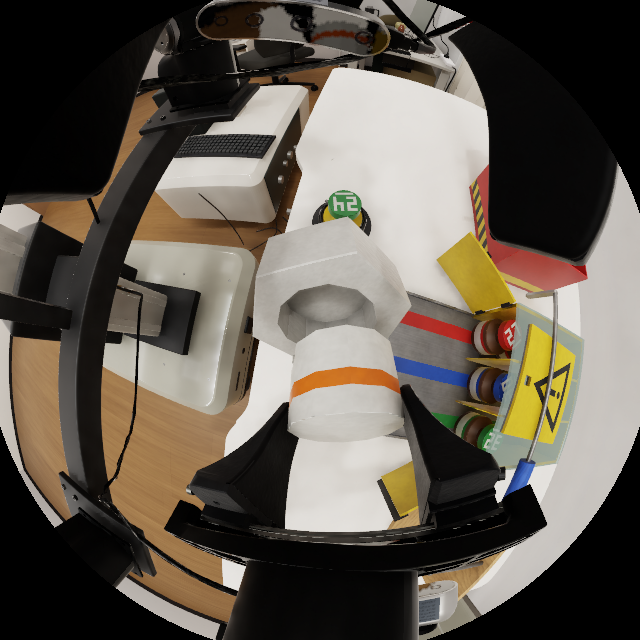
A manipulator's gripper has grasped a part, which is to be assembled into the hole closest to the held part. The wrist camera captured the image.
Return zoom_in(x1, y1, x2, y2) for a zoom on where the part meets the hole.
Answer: zoom_in(170, 250, 430, 510)
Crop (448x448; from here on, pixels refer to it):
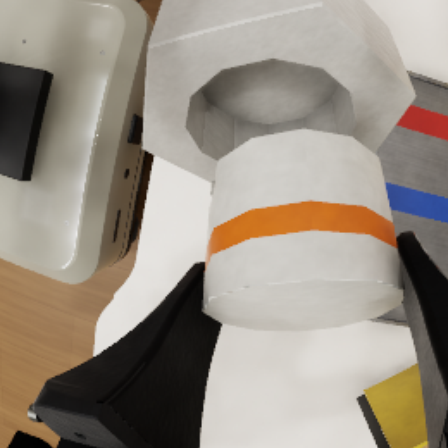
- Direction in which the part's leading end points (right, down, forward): [0.00, -0.75, 0.67]
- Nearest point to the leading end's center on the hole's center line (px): [273, 167]
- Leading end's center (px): [297, 184]
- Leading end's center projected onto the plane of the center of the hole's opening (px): [293, 143]
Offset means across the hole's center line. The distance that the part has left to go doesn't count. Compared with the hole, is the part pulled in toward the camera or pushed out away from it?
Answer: Pushed out
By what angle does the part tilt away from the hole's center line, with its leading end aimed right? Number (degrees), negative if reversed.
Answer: 0
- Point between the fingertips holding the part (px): [305, 278]
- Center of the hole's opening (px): [271, 125]
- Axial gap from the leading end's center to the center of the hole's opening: 19.1 mm
